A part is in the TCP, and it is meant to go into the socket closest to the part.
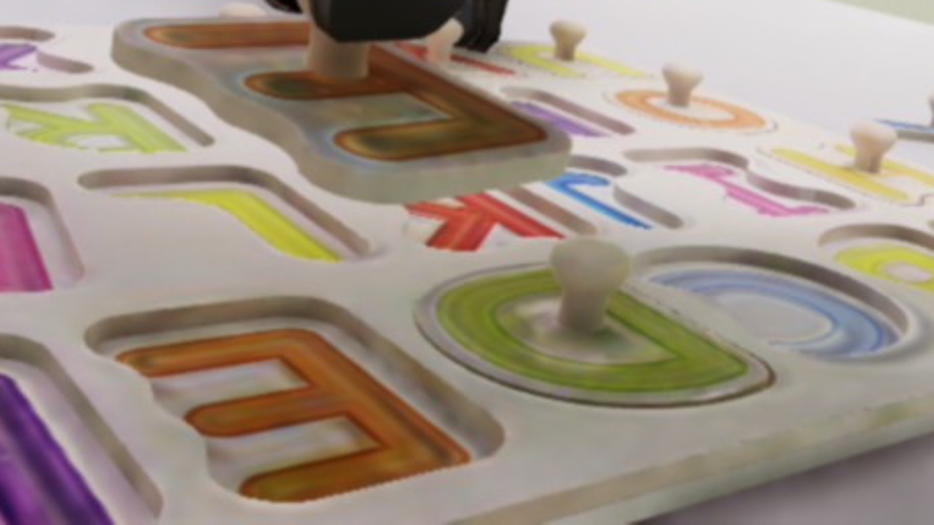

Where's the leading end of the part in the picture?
(338, 109)
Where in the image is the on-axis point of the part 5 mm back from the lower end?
(346, 64)
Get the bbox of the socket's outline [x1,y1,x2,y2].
[86, 296, 504, 499]
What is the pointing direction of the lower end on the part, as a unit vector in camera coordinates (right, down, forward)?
[-0.23, 0.94, 0.25]
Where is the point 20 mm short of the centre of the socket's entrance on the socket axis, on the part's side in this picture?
(313, 206)
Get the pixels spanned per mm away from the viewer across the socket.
4.0
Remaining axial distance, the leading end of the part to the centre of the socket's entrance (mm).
31.1 mm
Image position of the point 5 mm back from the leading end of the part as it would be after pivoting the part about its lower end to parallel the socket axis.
(344, 63)
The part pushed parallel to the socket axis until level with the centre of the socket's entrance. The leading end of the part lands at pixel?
(302, 387)
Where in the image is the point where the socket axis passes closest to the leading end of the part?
(326, 105)
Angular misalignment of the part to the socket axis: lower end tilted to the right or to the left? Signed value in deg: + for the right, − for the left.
-3
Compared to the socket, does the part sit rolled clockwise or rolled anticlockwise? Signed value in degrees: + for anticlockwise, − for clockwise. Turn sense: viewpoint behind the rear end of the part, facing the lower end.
+9
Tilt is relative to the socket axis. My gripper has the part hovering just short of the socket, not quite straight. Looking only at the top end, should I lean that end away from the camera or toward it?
Away from the camera.
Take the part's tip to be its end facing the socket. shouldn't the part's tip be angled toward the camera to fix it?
yes
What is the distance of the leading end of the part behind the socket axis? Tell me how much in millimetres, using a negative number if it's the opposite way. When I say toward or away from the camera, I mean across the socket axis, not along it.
-1.5
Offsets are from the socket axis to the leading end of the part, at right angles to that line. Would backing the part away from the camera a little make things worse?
No
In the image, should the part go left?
Yes
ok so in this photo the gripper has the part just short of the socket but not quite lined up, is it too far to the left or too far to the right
too far to the right
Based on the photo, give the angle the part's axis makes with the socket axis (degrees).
6°
